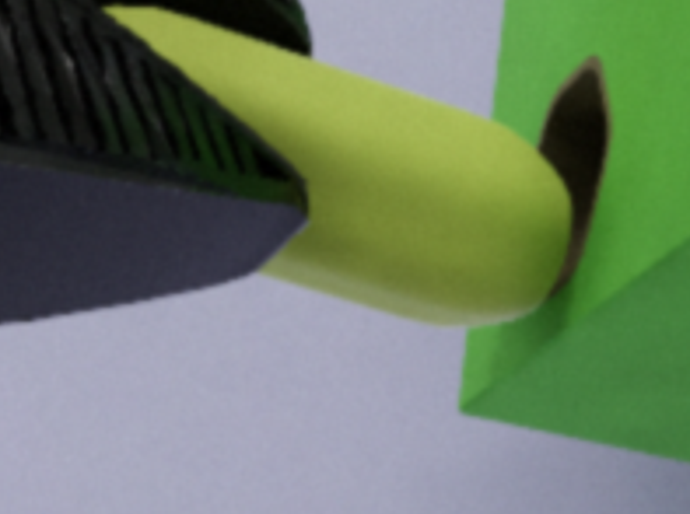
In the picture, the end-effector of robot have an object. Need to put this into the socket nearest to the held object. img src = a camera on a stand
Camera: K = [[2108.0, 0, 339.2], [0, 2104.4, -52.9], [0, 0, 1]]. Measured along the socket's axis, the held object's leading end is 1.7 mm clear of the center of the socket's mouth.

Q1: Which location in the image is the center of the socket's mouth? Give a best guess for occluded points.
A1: [563, 180]
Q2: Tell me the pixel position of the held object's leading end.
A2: [542, 249]
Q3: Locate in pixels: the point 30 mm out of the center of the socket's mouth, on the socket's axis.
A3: [274, 112]
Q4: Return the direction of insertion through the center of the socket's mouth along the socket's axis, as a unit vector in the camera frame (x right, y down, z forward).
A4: [0.96, 0.24, 0.17]
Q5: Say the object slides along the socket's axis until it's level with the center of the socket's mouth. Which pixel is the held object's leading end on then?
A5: [558, 253]
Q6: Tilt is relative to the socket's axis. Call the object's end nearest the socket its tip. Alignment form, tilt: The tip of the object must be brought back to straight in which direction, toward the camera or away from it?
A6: The tip must be brought back 5° toward the camera.
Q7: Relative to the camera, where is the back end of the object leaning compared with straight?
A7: Toward the camera
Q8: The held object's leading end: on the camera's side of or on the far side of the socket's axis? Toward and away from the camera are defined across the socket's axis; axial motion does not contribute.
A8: camera's side
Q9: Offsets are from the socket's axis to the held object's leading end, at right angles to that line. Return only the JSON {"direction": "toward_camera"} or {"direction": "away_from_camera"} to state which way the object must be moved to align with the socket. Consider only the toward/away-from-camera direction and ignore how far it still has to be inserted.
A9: {"direction": "away_from_camera"}
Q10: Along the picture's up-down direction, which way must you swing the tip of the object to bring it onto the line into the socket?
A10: Upward
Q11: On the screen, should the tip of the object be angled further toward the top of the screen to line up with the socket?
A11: Yes
